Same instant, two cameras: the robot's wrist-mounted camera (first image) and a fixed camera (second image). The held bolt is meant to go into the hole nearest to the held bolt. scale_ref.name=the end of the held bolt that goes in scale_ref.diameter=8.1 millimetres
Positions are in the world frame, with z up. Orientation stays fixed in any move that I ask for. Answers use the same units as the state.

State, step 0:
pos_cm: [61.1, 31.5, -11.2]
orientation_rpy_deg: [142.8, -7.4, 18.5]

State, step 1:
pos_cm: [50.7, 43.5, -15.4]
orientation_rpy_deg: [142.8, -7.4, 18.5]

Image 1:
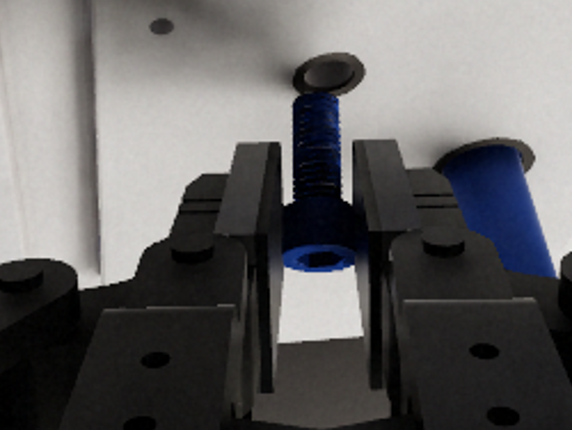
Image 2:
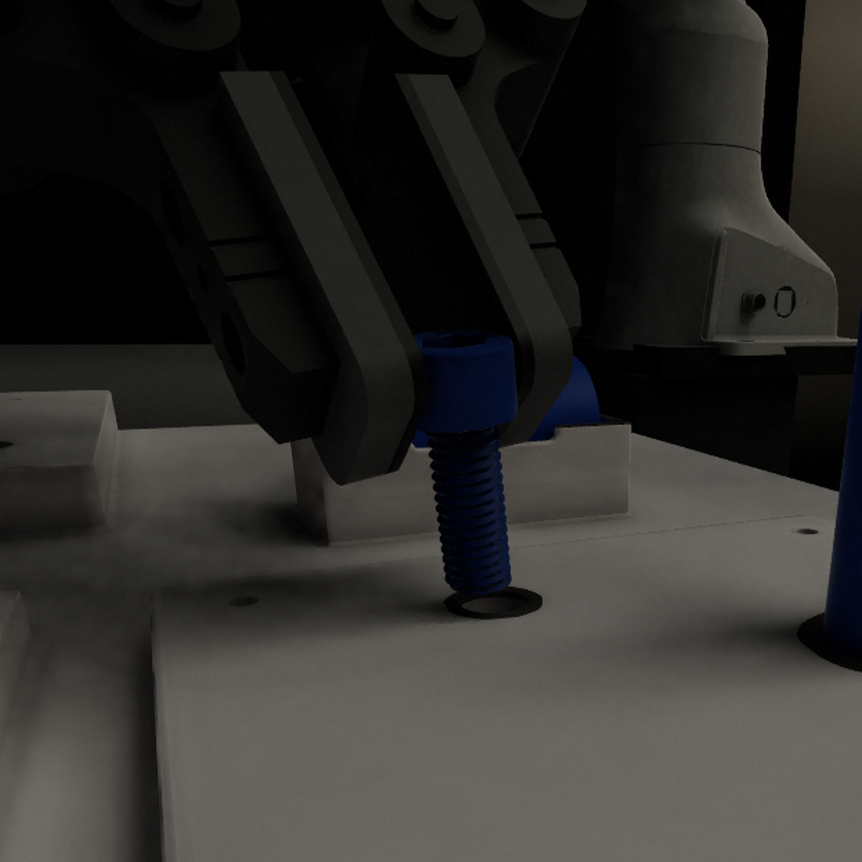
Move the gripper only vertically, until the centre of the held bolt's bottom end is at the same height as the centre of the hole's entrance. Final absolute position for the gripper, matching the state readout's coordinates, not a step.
[50.7, 43.5, -15.8]
